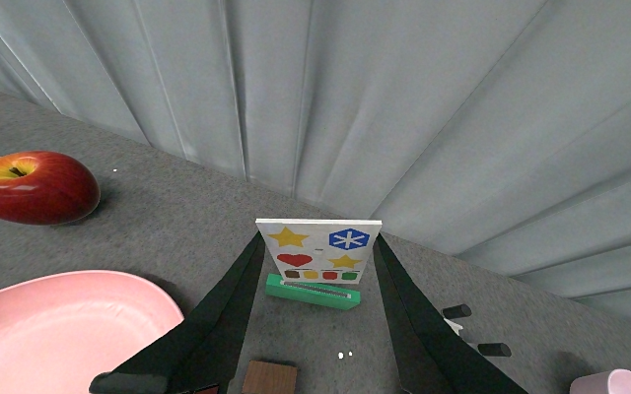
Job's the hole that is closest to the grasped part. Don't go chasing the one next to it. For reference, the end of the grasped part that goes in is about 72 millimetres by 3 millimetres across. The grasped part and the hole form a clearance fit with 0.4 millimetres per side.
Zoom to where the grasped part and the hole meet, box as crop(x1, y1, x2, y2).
crop(240, 150, 420, 330)
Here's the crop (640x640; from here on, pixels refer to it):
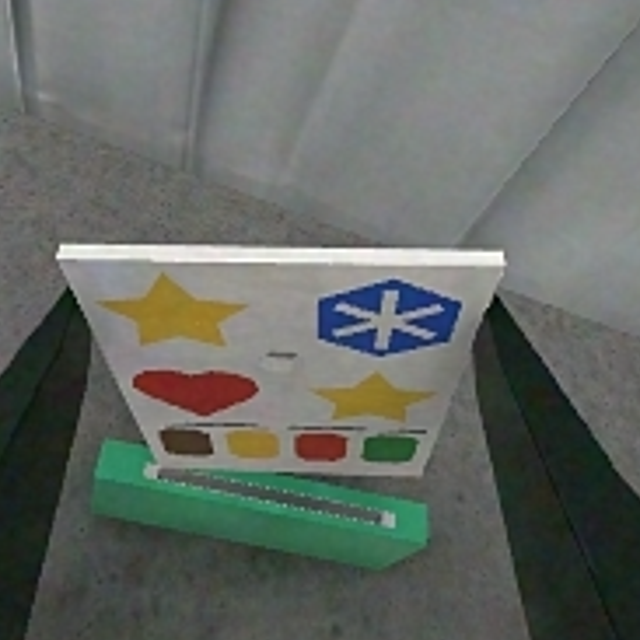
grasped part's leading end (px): (288, 466)
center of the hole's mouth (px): (272, 495)
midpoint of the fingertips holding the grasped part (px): (281, 290)
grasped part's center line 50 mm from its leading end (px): (284, 392)
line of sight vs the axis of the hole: 18.3°
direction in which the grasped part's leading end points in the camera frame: [0.04, 0.66, 0.75]
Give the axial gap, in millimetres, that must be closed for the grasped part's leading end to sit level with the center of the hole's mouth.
Unclear from this far: about 27 to 51 mm. A closer look would settle it.
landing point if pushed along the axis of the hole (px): (263, 496)
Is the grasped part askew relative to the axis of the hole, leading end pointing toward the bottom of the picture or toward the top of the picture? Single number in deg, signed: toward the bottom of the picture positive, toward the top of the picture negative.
+2.2
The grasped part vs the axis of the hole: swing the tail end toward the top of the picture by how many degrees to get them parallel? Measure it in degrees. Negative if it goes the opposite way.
-2.2
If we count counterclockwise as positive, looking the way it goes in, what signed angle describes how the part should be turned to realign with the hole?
-4.7°
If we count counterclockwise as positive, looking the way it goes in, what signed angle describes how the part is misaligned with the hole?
4.7°
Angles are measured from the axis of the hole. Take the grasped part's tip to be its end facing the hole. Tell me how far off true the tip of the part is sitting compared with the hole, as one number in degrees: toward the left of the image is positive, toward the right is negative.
-14.7°
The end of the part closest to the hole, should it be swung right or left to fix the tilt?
It should be swung left.
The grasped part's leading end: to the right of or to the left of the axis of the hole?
left
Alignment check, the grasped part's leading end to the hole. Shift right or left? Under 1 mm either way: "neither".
right
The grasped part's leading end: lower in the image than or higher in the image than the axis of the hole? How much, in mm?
0 mm
